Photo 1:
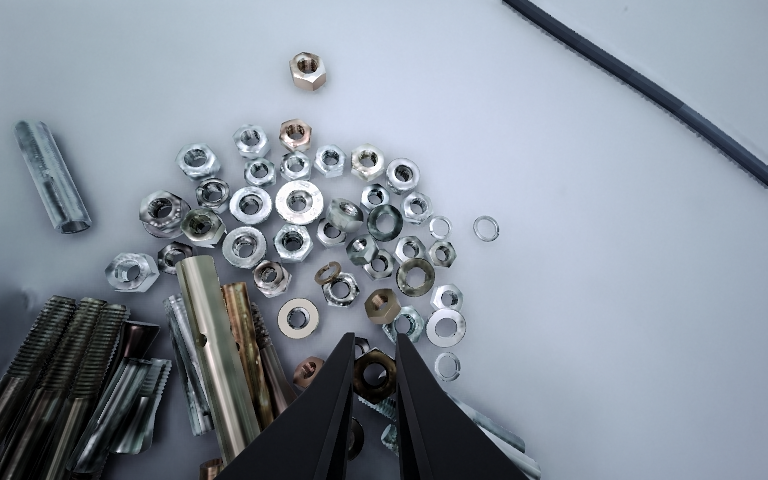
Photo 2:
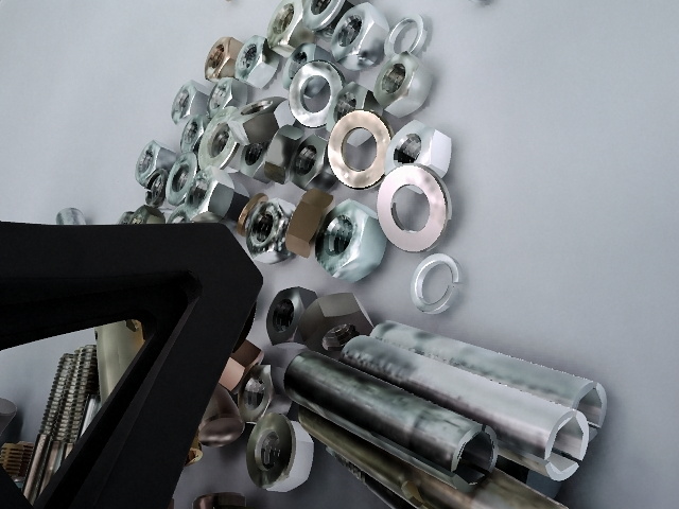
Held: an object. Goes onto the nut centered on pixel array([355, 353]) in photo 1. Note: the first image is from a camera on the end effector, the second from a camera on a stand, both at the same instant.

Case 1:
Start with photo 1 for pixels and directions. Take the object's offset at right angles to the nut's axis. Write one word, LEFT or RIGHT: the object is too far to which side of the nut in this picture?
RIGHT
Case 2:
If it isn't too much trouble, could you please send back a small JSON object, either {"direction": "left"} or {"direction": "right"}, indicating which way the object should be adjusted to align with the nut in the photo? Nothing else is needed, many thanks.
{"direction": "left"}
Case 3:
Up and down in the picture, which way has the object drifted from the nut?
Down
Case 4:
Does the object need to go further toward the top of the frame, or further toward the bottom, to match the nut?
Further toward the top
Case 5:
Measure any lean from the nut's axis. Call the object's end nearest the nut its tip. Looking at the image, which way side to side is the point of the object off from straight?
Right
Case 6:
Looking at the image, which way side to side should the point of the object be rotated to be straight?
Left
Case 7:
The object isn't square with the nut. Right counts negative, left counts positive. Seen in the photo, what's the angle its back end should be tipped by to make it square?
-7.0°
